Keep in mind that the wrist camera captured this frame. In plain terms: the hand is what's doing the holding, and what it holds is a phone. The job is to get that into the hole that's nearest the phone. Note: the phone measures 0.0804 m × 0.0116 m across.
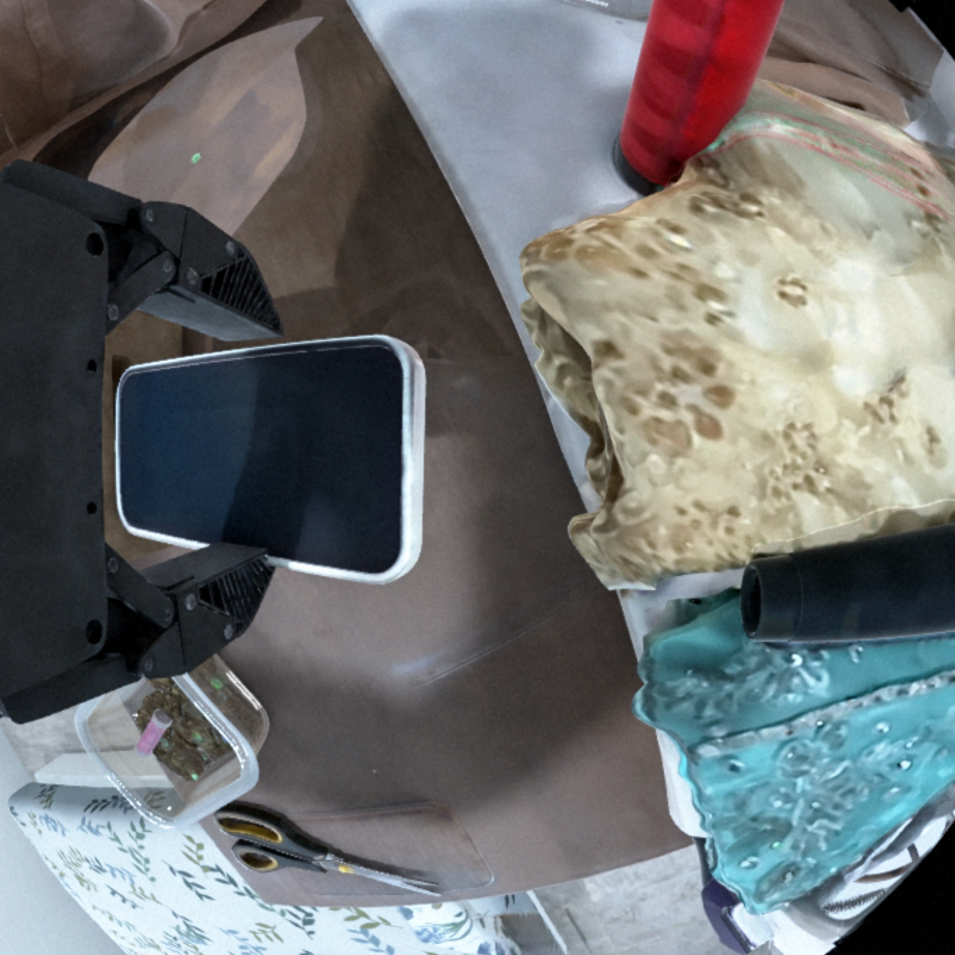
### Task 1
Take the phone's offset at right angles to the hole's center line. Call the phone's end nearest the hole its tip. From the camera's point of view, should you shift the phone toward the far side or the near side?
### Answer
The far side
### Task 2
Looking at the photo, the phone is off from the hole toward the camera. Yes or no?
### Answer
Yes
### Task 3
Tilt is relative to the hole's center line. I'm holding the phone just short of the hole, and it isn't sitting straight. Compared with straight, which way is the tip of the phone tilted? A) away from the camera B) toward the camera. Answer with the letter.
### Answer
A
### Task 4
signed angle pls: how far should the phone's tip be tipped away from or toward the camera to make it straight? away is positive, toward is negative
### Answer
-11°
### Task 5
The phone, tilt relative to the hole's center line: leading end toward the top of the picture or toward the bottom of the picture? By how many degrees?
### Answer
Up, 5°
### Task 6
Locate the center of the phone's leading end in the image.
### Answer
[123, 450]
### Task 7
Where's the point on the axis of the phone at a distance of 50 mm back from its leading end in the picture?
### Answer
[183, 452]
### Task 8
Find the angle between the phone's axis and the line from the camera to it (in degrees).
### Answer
33°
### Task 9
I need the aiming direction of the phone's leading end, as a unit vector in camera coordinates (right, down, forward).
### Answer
[-0.94, -0.05, 0.34]
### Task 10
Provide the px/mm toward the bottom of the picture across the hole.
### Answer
1.9
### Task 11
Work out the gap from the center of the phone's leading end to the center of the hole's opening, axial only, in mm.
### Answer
6.3 mm
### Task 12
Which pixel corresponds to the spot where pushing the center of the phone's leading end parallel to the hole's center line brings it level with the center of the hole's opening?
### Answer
[115, 451]
